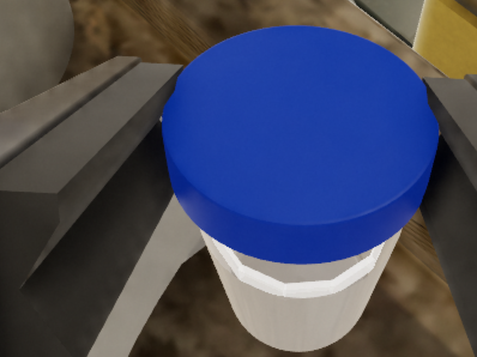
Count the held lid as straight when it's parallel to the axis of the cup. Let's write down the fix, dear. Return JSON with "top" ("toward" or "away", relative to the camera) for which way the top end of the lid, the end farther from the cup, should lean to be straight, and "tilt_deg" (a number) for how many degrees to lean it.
{"top": "toward", "tilt_deg": 12}

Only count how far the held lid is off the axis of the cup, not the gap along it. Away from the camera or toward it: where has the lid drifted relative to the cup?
Toward it

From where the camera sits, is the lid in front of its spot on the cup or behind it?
in front

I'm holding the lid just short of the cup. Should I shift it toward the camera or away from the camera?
I should shift it away from the camera.
